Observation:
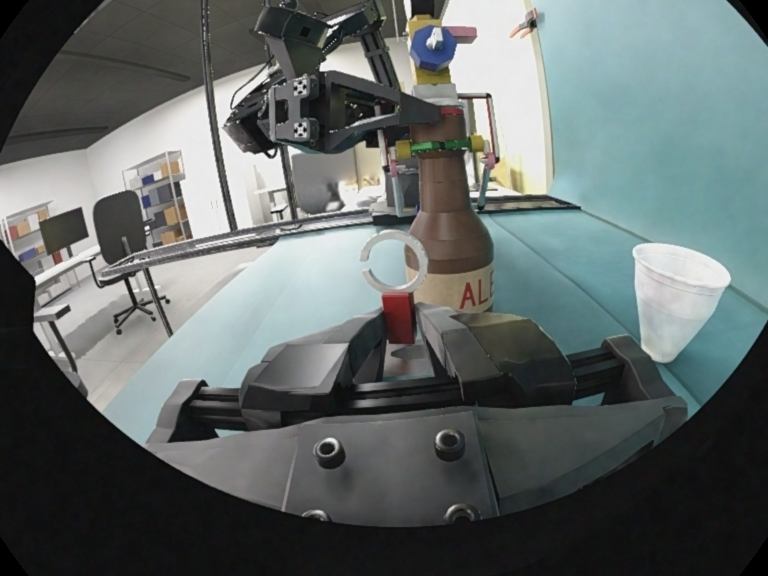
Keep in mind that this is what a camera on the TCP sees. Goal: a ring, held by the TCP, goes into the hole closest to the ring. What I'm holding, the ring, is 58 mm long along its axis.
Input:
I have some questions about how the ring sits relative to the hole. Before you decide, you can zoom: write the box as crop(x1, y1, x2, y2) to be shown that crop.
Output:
crop(300, 160, 530, 390)
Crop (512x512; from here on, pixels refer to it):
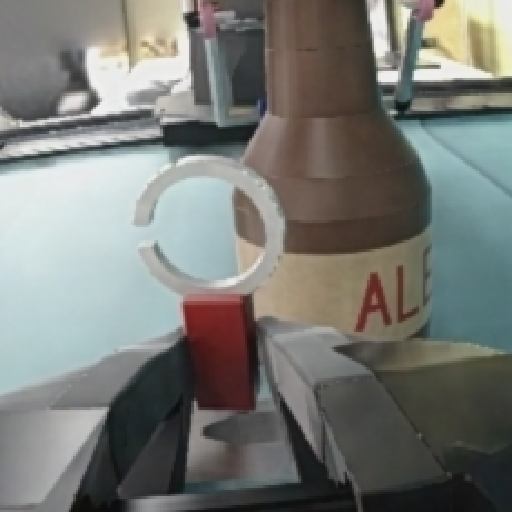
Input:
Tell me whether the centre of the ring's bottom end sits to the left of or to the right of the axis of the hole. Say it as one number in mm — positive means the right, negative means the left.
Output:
-7.7
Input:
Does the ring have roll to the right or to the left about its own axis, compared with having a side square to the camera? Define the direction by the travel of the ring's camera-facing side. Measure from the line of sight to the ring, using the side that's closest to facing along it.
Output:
Left
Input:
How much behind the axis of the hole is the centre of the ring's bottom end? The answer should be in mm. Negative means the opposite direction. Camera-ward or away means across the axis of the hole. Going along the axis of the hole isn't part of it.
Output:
+8.3
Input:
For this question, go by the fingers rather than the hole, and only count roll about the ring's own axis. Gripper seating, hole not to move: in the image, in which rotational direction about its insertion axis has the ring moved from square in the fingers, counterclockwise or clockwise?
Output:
Clockwise
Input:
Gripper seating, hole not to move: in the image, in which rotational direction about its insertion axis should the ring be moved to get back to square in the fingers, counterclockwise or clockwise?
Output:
Counterclockwise
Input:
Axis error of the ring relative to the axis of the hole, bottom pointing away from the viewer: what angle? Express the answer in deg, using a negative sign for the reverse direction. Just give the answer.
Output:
+1
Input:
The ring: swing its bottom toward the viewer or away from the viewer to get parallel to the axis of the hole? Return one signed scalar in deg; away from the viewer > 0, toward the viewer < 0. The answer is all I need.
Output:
-1
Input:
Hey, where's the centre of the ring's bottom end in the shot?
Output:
(229, 399)
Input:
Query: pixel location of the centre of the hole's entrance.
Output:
(266, 426)
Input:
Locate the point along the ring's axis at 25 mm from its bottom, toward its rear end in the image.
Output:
(217, 304)
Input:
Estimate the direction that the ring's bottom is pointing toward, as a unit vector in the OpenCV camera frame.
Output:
[0.13, 0.90, 0.42]
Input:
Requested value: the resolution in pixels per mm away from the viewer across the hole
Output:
2.6
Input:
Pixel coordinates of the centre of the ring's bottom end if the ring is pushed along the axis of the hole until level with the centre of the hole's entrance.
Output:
(230, 409)
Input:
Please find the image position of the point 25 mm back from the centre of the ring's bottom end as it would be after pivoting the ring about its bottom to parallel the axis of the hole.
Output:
(218, 302)
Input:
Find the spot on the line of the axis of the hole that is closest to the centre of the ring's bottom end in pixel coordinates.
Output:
(265, 416)
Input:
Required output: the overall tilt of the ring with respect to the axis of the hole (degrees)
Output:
2
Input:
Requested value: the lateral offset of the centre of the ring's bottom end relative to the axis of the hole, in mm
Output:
11.3
